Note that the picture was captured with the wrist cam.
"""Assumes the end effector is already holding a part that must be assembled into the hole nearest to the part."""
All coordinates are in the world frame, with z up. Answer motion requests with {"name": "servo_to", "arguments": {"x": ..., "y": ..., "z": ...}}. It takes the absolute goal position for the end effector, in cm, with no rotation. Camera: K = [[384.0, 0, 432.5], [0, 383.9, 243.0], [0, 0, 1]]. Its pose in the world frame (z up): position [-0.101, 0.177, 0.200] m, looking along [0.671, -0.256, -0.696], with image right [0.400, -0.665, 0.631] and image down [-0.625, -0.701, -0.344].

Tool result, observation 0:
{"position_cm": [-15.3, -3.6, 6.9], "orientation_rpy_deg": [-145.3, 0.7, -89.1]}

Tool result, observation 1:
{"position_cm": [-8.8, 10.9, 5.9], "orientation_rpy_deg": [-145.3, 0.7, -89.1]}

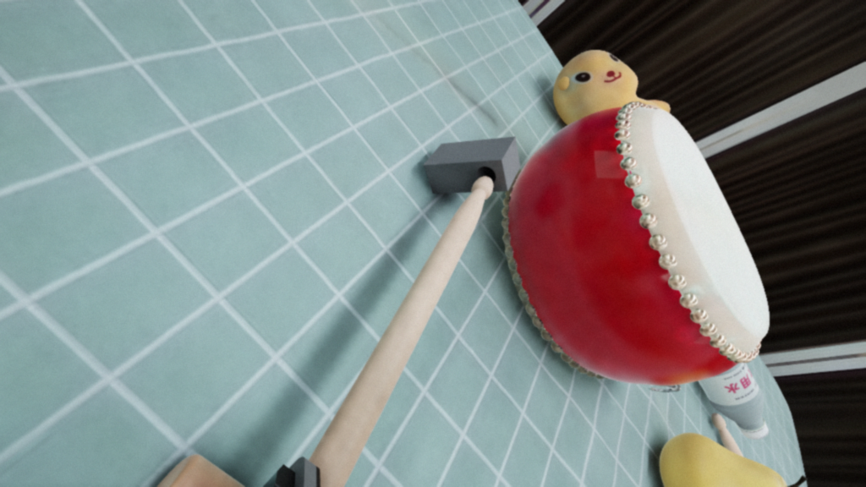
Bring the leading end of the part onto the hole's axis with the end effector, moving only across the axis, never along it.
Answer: {"name": "servo_to", "arguments": {"x": -8.8, "y": 11.2, "z": 6.0}}
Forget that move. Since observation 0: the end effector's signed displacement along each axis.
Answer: [6.5, 14.5, -1.0]
